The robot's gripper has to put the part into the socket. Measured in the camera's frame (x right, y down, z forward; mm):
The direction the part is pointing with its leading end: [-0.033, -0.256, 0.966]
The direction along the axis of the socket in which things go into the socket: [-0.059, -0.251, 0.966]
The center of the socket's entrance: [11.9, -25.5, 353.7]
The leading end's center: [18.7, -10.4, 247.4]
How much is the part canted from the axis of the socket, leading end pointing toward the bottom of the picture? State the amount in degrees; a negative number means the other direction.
0
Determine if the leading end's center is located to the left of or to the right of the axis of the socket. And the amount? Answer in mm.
0 mm
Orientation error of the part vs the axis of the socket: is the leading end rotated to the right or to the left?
Right
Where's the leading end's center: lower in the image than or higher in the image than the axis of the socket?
Higher
